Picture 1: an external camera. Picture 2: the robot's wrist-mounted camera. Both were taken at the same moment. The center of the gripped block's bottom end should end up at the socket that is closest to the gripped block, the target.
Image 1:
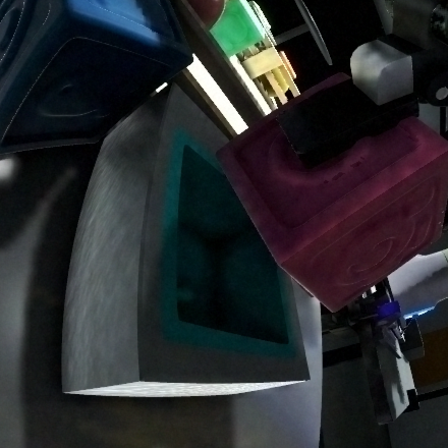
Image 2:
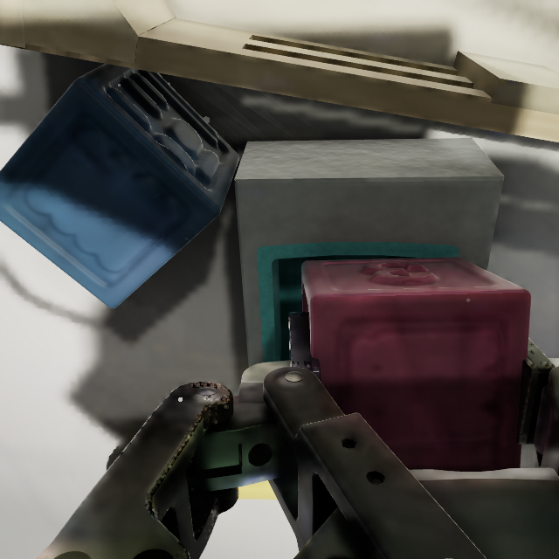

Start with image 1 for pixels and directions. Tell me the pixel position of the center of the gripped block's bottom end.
(275, 237)
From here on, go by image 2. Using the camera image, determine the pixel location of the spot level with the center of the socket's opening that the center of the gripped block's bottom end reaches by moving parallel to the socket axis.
(377, 317)
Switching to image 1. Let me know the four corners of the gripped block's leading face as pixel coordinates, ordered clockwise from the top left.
(211, 152), (274, 223), (333, 315), (277, 267)
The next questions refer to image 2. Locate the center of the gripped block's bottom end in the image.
(380, 334)
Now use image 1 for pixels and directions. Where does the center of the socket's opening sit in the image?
(238, 250)
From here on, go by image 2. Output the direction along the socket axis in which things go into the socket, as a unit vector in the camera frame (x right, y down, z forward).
[0.05, -0.51, 0.86]
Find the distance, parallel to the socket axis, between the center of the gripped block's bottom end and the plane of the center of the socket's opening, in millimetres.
10.5 mm
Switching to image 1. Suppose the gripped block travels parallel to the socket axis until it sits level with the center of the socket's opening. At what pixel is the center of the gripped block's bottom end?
(250, 248)
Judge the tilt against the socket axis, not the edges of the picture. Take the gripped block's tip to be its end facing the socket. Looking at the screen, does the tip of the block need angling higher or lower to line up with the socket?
Higher
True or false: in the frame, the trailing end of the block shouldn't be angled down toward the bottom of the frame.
False
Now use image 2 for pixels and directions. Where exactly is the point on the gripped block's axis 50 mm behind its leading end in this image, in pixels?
(416, 392)
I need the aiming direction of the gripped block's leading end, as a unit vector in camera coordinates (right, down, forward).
[0.00, -0.19, 0.98]
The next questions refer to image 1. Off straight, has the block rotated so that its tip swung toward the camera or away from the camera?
Toward the camera
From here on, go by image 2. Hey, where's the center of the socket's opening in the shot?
(353, 327)
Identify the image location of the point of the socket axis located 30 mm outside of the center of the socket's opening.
(359, 382)
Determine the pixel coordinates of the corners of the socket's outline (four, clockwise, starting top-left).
(271, 255), (443, 254), (425, 389), (277, 387)
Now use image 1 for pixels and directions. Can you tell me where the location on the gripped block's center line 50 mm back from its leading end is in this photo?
(390, 159)
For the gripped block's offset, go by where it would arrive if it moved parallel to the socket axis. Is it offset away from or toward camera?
Away
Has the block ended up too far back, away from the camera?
Yes
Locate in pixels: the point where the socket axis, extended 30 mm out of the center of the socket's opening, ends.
(322, 216)
